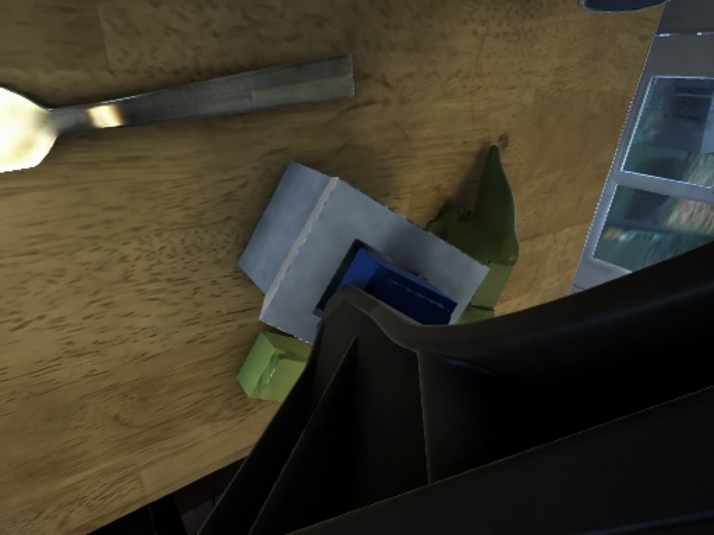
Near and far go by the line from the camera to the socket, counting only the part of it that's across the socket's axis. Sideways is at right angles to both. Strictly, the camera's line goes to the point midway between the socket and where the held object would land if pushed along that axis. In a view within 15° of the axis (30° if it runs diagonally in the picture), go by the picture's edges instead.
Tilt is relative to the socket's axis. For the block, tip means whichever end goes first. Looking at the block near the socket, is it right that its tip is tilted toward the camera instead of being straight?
Yes
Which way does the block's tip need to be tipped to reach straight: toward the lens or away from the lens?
Away from the lens, by 8.0°.
